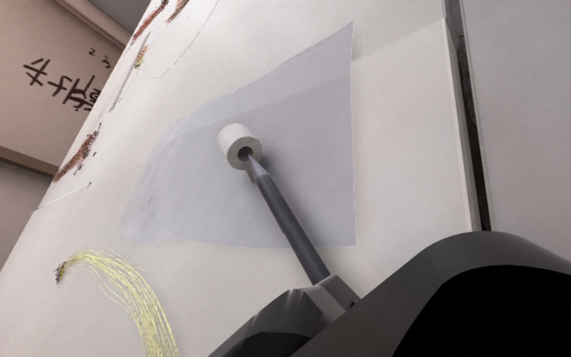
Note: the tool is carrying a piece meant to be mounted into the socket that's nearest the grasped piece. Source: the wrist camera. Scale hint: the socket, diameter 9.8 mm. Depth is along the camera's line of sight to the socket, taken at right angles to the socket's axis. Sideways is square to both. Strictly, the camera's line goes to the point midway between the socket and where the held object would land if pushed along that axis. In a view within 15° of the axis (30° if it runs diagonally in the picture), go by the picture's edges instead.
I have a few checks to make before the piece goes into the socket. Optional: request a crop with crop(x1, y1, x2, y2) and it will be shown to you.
crop(190, 120, 290, 220)
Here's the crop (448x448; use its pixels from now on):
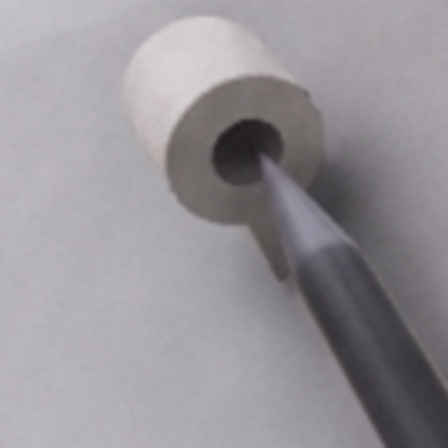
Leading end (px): (261, 155)
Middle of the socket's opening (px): (247, 152)
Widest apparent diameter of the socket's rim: 76 px
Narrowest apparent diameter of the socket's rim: 63 px
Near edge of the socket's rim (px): (227, 127)
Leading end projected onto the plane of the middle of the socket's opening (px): (258, 152)
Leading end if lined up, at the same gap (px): (250, 155)

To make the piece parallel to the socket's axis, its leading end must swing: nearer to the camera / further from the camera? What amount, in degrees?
Further, 5 degrees

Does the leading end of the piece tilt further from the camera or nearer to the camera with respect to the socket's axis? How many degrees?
Nearer, 5 degrees

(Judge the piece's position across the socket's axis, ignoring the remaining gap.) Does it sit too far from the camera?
Yes.

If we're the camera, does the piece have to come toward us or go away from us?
toward us

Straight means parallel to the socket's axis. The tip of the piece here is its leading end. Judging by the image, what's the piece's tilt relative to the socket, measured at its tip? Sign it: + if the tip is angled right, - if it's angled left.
5°

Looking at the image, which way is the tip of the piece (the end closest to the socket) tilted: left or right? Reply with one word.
right
